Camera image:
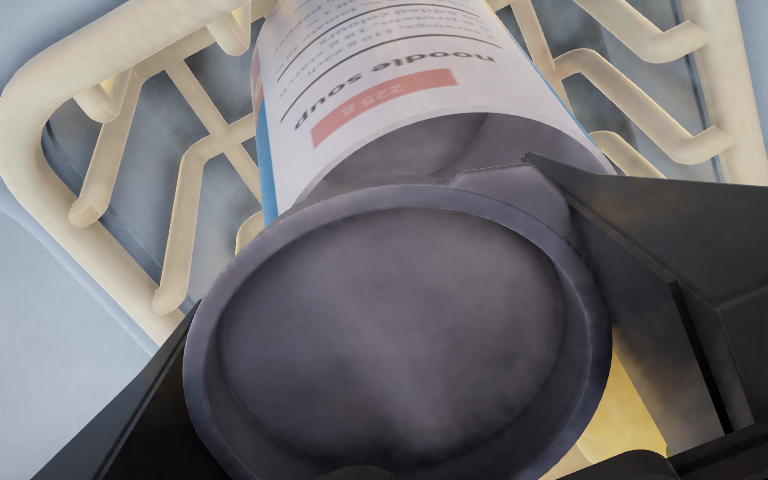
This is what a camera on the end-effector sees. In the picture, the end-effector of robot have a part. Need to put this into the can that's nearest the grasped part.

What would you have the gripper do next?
Tilt the part's tail end 7° away from the camera, pivoting on its leading end. Move the part 12.8 mm right and 4.4 mm toward the camera. Then guide it straight in.
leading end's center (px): x=393, y=336
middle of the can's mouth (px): x=454, y=272
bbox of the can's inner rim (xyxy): [276, 111, 623, 397]
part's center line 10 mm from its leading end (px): x=401, y=374
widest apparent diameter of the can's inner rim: 359 px
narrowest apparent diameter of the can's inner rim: 274 px
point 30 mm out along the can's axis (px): x=503, y=402
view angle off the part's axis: 36°
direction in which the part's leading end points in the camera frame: [-0.10, -0.48, 0.87]
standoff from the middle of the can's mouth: 5.9 mm
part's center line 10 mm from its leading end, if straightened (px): x=404, y=379
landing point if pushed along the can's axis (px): x=388, y=313
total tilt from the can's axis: 7°
